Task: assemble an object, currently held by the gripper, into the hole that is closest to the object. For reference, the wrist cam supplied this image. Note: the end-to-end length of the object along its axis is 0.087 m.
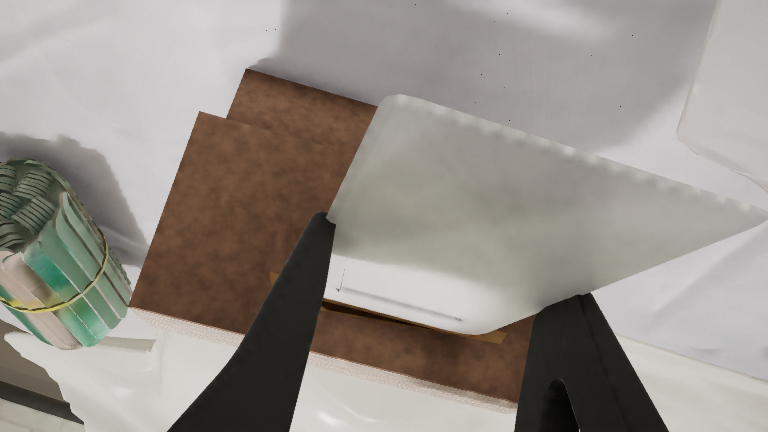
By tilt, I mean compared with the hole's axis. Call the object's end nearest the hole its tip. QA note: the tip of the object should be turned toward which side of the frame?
Right
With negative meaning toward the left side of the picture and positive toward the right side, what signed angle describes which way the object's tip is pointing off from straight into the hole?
-3°
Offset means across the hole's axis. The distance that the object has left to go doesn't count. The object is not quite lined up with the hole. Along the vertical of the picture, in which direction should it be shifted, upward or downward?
Upward
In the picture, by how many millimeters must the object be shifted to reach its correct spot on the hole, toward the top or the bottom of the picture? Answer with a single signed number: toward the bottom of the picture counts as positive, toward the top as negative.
-1 mm
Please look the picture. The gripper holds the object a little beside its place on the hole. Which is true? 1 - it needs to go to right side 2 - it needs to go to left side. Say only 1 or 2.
1
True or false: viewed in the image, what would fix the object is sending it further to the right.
True
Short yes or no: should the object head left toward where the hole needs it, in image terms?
No
